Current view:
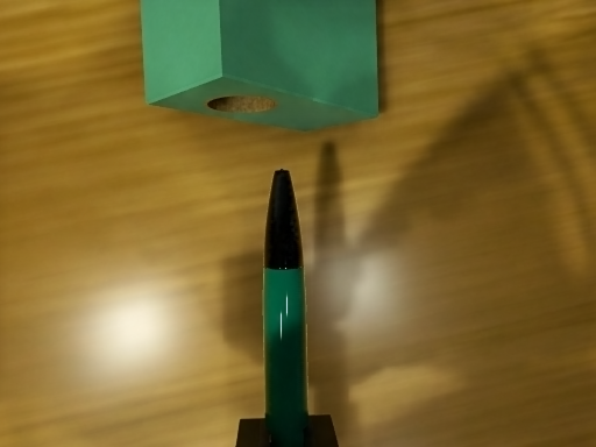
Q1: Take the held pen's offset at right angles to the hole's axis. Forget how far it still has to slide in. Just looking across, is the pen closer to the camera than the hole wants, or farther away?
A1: closer

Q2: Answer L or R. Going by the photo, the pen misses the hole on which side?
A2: R
